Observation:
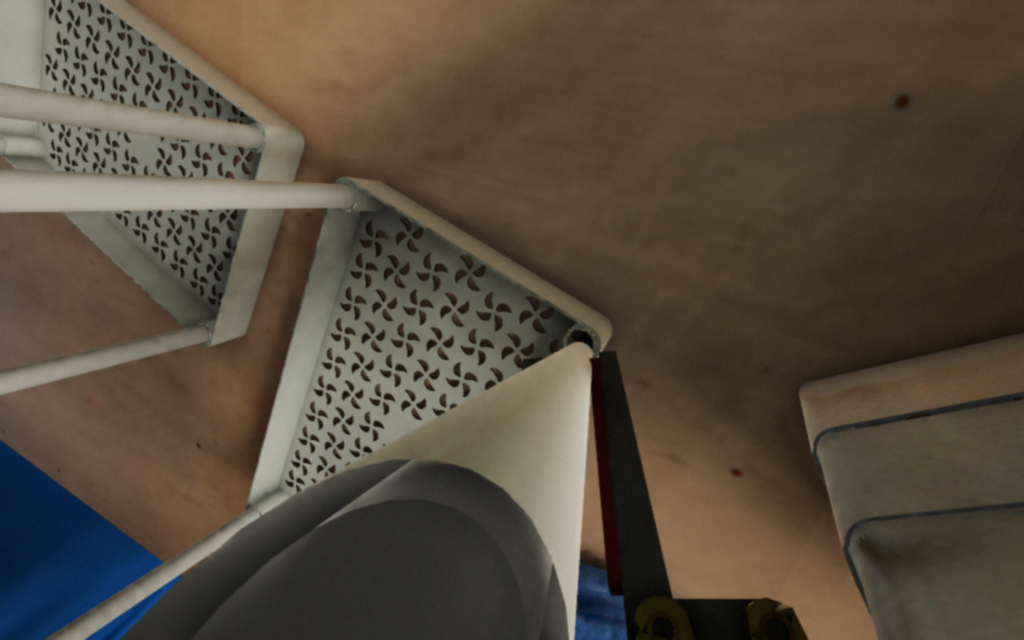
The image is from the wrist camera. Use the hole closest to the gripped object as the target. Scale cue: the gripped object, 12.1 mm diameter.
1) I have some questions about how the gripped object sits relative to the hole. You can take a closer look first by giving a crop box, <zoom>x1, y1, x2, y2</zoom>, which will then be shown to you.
<zoom>510, 320, 610, 420</zoom>
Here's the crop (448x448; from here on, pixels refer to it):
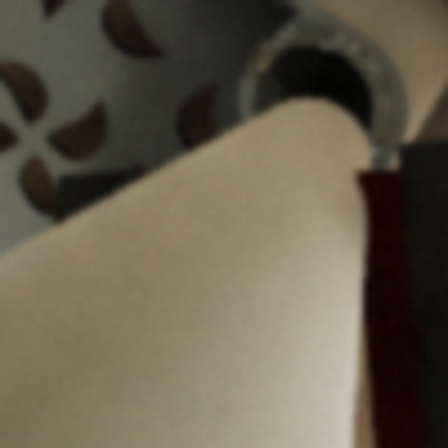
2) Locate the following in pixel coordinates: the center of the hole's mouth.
[311, 104]
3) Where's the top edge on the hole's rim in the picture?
[314, 46]
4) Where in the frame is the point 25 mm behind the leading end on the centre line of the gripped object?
[298, 174]
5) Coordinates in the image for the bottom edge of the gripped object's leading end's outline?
[305, 221]
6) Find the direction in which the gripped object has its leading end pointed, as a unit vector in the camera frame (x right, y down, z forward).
[0.17, 0.02, 0.98]
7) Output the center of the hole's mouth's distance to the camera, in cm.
21.7 cm
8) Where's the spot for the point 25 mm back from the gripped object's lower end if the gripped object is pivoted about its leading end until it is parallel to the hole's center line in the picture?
[227, 243]
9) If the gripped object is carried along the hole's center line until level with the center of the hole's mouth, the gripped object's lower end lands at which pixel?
[336, 130]
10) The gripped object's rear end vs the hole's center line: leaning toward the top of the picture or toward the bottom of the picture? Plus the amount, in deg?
15° up
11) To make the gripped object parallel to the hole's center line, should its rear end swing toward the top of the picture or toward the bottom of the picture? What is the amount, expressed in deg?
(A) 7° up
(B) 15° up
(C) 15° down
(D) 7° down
C
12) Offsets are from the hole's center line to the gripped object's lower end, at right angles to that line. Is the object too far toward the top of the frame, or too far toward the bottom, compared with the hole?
Too far toward the bottom
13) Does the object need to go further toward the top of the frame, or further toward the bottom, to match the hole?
Further toward the top
